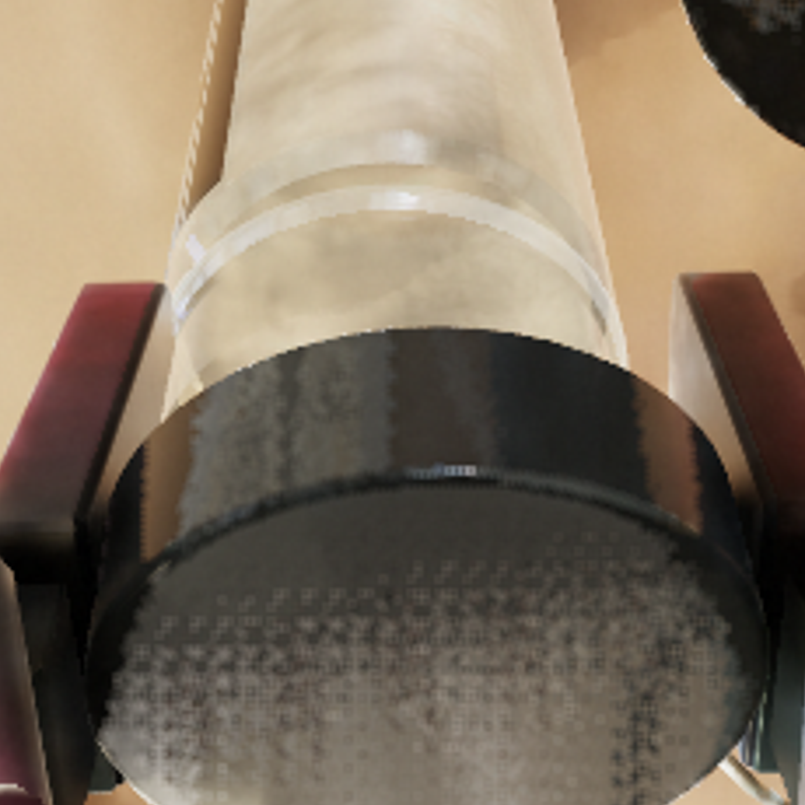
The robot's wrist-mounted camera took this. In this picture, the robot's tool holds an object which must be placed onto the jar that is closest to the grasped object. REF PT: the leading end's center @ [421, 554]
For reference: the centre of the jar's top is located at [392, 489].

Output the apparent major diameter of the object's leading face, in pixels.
632
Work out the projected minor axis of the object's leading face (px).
405
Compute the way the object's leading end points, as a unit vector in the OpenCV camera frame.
[-0.05, -0.64, 0.77]
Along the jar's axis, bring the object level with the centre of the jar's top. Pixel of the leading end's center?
[414, 410]
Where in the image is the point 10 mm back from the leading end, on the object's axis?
[428, 674]
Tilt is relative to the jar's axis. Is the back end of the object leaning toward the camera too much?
No
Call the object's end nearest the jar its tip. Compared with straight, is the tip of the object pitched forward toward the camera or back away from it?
The tip is pitched forward toward the camera.
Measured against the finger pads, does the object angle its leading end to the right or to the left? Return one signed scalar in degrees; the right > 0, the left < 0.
-2
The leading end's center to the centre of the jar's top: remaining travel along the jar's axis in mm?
15.1 mm
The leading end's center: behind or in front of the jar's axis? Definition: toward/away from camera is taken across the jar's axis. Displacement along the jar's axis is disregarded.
In front
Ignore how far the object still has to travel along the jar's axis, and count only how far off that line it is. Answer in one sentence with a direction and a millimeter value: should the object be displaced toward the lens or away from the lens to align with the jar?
It should be displaced 8.6 mm away from the lens.
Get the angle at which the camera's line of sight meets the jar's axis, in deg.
45
